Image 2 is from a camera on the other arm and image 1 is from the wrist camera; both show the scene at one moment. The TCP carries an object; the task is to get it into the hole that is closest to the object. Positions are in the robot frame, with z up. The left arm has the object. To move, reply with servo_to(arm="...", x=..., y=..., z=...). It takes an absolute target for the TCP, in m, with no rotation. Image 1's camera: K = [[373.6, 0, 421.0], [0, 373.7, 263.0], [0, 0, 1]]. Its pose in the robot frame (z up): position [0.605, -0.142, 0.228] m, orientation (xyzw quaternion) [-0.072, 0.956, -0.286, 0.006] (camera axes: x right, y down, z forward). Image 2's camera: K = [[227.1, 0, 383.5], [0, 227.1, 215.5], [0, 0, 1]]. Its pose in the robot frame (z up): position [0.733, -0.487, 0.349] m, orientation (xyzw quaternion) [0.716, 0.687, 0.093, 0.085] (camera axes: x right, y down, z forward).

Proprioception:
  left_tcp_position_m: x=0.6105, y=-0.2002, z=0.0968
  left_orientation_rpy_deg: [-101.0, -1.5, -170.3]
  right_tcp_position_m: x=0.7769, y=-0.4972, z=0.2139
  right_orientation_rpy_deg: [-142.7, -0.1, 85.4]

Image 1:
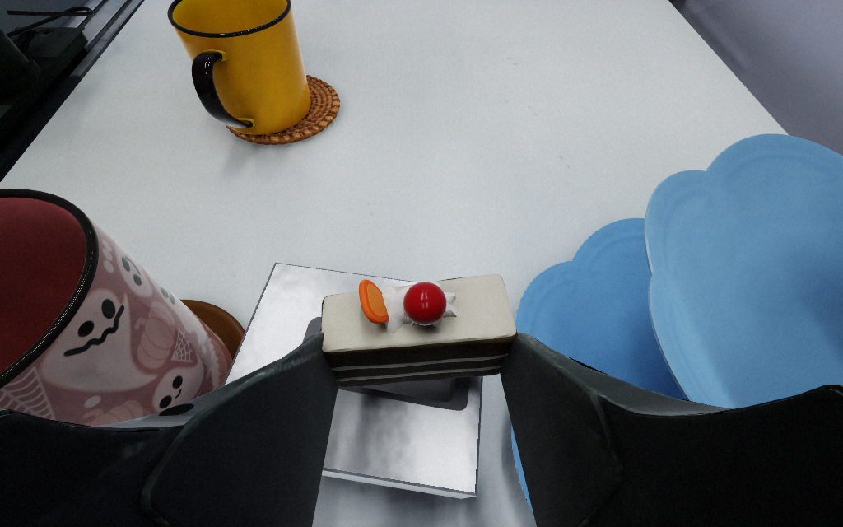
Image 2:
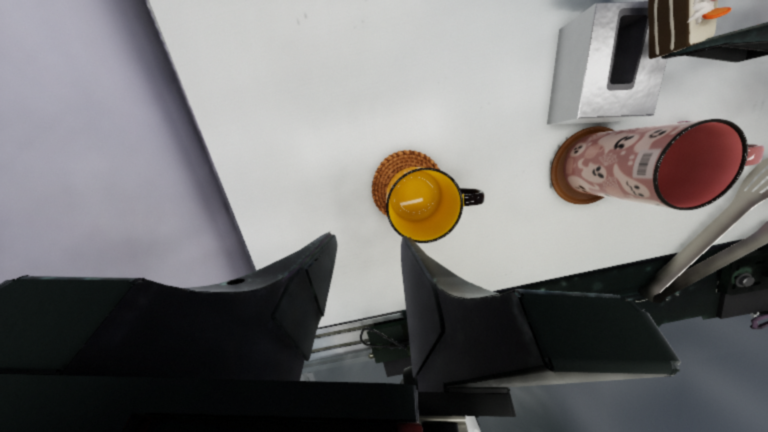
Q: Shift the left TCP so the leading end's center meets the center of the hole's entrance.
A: servo_to(arm="left", x=0.6259, y=-0.2033, z=0.0721)
